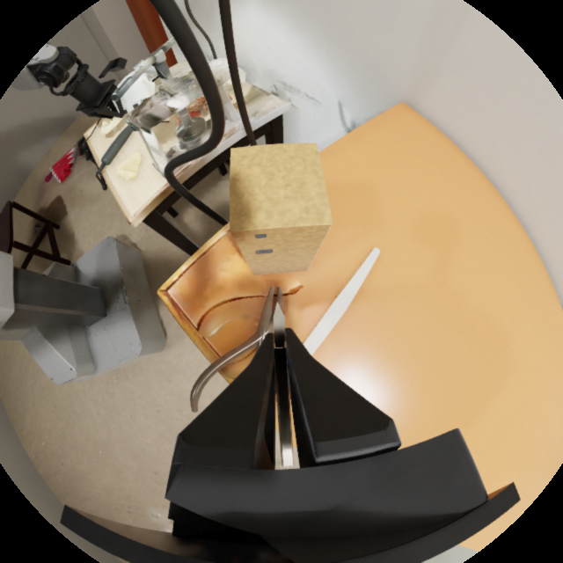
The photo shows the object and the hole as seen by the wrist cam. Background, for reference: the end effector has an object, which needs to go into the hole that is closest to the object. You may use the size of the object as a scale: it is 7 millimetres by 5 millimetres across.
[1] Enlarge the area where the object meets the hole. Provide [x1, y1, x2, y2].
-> [230, 230, 390, 390]
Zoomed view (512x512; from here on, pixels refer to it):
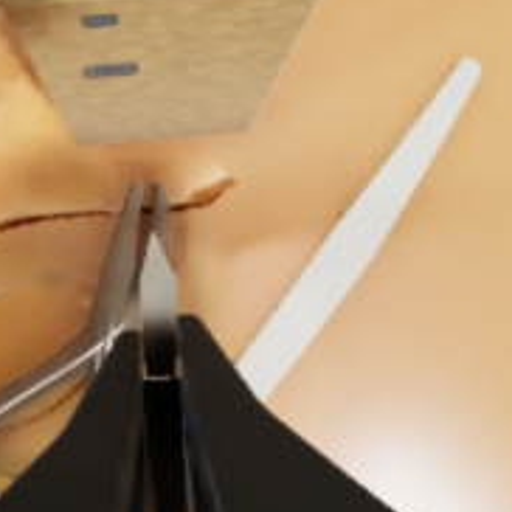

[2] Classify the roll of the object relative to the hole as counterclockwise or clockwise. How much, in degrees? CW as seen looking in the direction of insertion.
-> Unclear from this view: somewhere between 28° clockwise and 2° counterclockwise. A closer look or another angle would help.

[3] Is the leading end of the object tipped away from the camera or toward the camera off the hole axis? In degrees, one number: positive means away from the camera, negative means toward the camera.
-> -2

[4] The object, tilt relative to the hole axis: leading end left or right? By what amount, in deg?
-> Right, 1°

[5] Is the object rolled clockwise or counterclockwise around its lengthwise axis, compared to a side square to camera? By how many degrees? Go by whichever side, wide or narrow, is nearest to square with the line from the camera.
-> Unclear from this view: somewhere between 27° clockwise and 4° counterclockwise. I'd look again from closer, or from another side.

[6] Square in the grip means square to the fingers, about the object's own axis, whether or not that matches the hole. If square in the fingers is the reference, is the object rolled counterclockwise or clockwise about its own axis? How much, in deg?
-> Hard to tell from this view: somewhere between 35° clockwise and 4° clockwise. I'd look again from closer, or from another side.

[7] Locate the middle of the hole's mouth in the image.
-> (110, 70)

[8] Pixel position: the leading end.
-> (152, 230)

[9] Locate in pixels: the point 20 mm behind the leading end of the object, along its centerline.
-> (159, 352)

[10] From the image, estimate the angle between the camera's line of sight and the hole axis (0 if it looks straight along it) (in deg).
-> 73°

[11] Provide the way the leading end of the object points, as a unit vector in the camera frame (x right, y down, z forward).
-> [-0.06, -0.99, 0.14]

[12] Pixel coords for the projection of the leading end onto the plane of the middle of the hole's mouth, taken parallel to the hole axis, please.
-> (139, 69)
